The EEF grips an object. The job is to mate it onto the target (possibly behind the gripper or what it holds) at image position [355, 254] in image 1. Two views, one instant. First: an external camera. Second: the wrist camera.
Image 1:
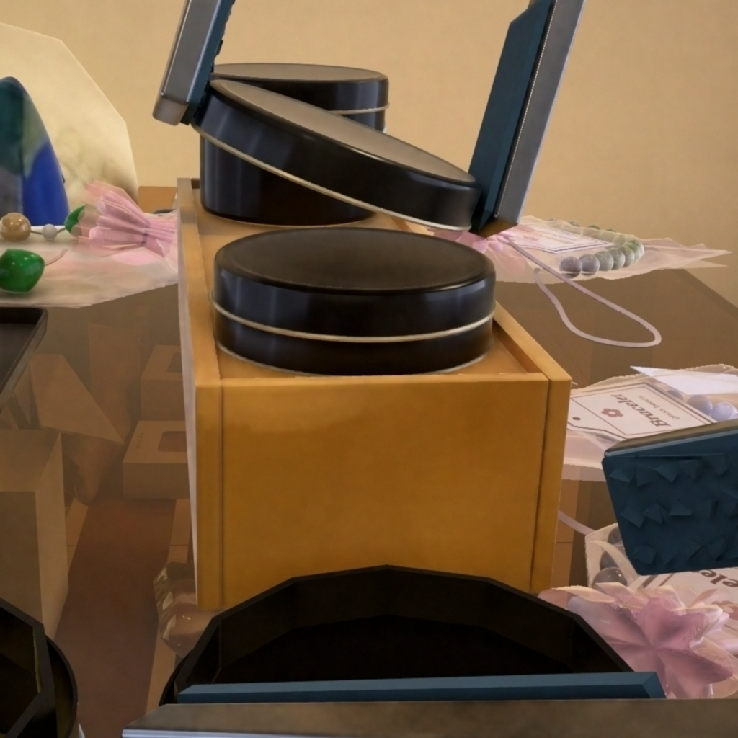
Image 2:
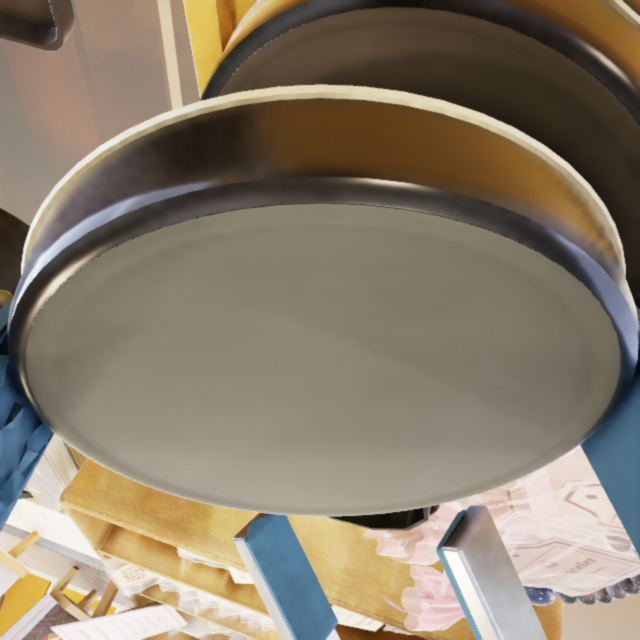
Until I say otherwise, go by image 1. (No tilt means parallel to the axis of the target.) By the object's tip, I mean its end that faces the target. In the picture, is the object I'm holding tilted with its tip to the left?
Yes

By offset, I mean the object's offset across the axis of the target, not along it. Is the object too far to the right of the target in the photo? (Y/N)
N

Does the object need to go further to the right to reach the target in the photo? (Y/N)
Y

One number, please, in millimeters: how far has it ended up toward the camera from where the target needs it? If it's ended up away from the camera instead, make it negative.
+1.4 mm

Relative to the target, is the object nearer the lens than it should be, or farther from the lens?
Nearer

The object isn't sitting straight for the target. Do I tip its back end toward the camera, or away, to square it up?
Toward

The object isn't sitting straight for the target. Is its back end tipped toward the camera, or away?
Away

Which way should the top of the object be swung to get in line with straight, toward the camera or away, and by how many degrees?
Toward the camera, 2°
